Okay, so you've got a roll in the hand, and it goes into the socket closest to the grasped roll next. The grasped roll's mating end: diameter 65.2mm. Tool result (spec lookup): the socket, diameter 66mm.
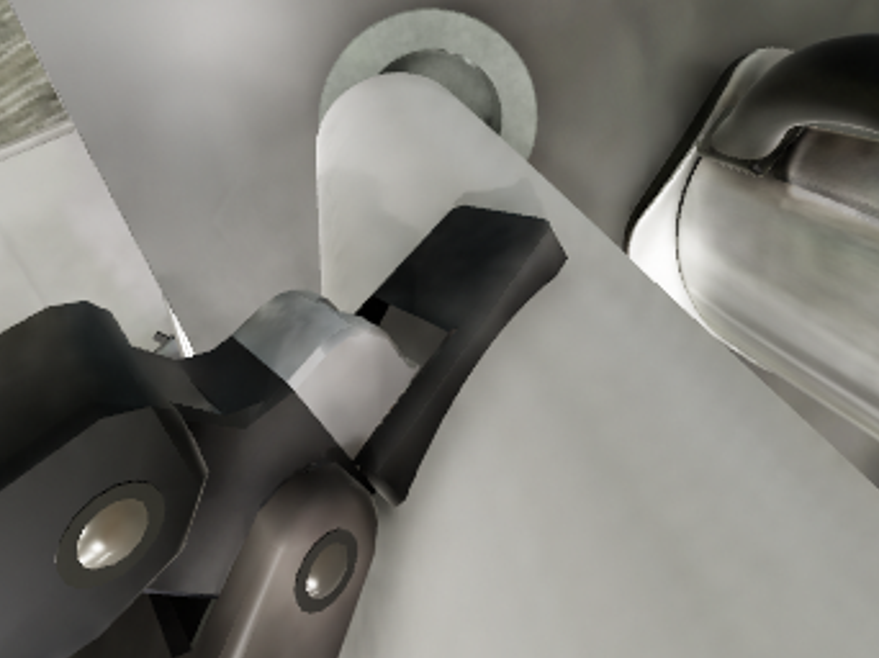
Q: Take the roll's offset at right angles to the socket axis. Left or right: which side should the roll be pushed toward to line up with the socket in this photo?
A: right

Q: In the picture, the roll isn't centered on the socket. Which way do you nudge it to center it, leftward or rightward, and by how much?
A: Rightward, 18.5 mm

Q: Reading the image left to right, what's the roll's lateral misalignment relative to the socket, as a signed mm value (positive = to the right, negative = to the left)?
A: -18.5 mm

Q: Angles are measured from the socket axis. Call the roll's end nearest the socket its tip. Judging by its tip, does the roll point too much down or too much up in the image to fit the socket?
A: up

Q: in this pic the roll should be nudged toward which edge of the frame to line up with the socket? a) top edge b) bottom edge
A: a

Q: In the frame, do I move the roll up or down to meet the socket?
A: up

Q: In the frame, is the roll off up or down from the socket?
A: down

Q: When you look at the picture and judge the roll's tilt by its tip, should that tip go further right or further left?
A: The tip should go further right.

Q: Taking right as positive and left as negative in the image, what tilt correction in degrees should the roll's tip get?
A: 4°
